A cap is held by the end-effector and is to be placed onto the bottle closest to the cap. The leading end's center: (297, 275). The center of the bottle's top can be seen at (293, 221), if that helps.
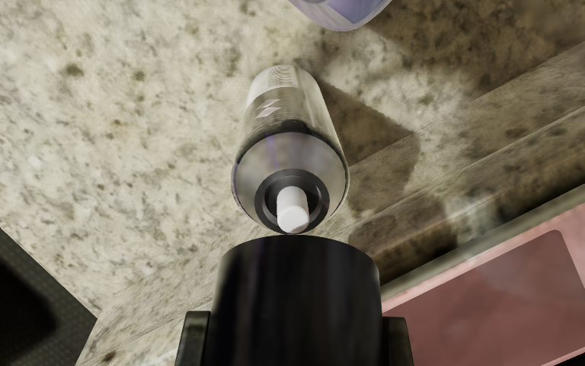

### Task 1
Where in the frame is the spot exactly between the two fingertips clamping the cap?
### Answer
(294, 320)
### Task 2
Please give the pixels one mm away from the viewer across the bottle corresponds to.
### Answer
2.3
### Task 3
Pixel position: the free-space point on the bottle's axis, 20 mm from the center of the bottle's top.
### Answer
(296, 253)
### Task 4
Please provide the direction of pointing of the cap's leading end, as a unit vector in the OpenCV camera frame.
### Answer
[0.04, -0.79, 0.62]
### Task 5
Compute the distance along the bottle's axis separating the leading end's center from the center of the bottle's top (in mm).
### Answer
25
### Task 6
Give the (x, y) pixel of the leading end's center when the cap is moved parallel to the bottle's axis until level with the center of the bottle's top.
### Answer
(294, 233)
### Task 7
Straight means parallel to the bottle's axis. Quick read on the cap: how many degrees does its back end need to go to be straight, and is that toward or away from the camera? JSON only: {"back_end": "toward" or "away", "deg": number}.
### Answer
{"back_end": "toward", "deg": 25}
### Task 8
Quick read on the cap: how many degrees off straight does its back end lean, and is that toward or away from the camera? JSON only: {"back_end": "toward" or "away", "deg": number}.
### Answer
{"back_end": "away", "deg": 25}
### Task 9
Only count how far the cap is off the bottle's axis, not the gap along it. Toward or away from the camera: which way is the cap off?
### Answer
Away from the camera
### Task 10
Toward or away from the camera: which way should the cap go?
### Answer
Toward the camera
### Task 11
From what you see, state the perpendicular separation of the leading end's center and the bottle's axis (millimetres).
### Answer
5
